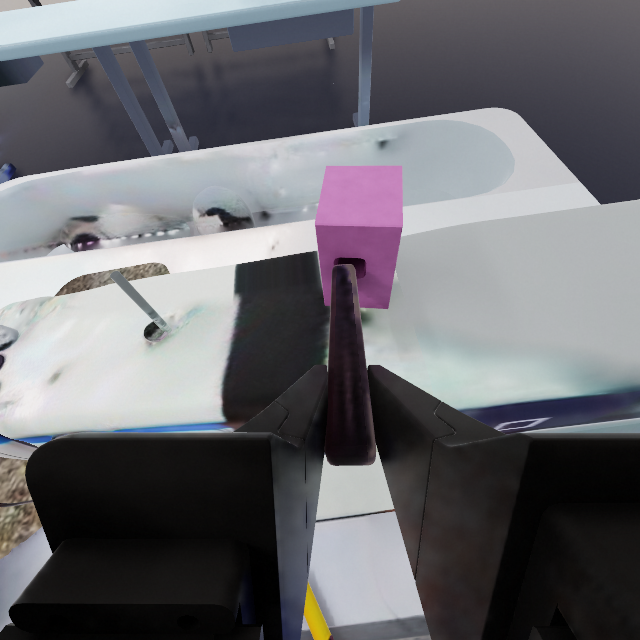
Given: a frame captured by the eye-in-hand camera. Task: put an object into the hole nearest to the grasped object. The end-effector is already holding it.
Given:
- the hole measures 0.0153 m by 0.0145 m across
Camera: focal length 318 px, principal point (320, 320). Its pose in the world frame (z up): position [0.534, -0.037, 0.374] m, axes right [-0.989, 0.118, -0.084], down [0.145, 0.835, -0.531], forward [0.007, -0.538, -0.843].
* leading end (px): (343, 271)
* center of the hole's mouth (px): (349, 268)
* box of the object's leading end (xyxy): [332, 262, 355, 280]
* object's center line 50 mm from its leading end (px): (346, 357)
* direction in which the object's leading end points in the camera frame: [0.03, -0.73, 0.68]
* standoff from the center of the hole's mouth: 2.1 mm

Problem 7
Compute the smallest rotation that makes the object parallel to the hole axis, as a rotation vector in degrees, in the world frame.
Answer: [-11, 3, -7]

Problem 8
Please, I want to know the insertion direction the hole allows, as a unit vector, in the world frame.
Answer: [-0.25, -0.97, 0.00]

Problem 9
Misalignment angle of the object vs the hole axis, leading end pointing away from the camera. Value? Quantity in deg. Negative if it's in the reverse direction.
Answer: 11

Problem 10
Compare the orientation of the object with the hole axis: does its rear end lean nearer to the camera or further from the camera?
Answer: nearer

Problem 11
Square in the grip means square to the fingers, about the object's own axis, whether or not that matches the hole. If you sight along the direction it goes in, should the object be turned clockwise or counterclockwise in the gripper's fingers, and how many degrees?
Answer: Clockwise, 6 degrees

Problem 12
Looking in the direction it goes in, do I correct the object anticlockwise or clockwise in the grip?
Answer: clockwise

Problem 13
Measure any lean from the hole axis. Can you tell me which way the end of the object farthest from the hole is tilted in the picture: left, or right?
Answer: Right

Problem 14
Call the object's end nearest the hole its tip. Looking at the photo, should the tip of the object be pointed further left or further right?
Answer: It should be pointed further right.

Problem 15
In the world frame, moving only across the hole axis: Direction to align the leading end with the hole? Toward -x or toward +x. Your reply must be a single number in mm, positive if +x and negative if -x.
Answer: -2.6
